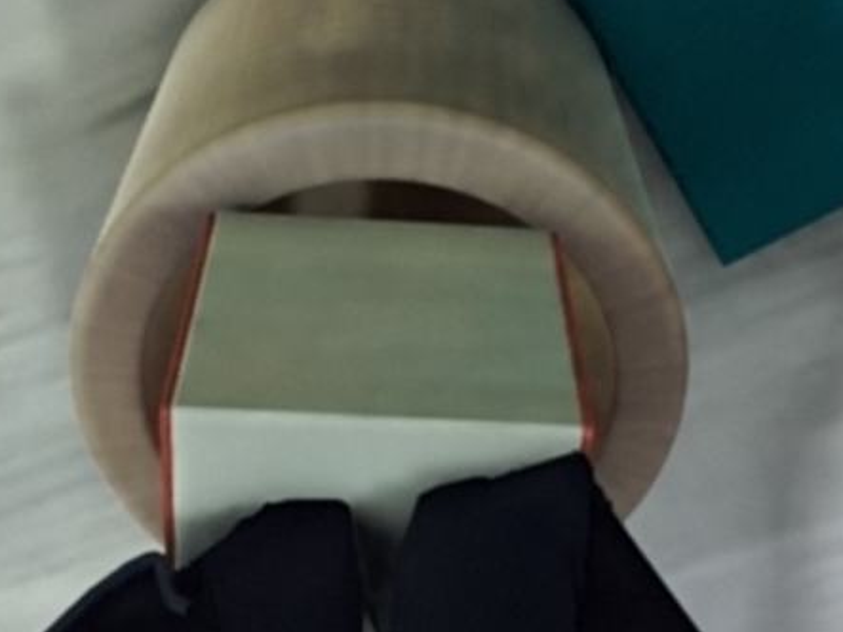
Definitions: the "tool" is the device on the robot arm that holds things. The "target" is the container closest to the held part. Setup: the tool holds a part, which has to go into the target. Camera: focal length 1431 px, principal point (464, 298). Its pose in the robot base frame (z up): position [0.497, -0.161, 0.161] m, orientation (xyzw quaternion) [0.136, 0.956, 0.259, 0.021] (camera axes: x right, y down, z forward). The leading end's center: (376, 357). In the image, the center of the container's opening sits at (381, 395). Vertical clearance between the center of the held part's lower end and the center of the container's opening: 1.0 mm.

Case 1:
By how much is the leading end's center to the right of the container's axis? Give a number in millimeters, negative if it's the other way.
-0.6
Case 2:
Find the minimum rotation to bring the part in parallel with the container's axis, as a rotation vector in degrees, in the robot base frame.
[2, 0, 0]
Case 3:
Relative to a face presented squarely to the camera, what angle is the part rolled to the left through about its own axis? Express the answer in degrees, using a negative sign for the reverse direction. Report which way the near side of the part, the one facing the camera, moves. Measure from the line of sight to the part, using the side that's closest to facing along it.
-1
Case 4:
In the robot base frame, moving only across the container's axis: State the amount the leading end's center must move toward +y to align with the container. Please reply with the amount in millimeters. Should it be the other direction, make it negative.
4.8
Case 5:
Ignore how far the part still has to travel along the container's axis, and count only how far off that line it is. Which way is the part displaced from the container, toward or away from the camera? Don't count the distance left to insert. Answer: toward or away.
toward
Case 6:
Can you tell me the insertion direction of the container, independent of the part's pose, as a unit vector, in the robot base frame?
[0.00, 0.00, -1.00]
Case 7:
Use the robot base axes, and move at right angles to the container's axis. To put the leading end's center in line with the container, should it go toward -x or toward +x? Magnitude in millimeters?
1.1 mm +x
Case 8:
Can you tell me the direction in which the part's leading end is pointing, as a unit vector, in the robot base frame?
[-0.01, -0.03, -1.00]
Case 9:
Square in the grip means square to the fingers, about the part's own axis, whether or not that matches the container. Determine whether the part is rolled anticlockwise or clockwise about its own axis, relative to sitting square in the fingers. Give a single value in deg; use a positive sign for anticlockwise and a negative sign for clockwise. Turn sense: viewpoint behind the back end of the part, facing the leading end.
-11
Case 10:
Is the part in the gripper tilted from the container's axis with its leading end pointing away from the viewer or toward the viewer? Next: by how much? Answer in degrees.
2 deg toward
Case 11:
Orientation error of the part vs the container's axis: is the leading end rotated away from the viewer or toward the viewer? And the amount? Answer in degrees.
2 deg toward
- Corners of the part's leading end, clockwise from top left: (209, 208), (558, 228), (523, 488), (211, 474)
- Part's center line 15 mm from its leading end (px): (373, 459)
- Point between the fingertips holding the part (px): (355, 478)
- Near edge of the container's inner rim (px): (389, 181)
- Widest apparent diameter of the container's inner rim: 474 px
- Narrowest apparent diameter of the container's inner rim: 393 px
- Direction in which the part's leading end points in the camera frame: [-0.03, -0.53, 0.85]
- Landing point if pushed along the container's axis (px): (376, 351)
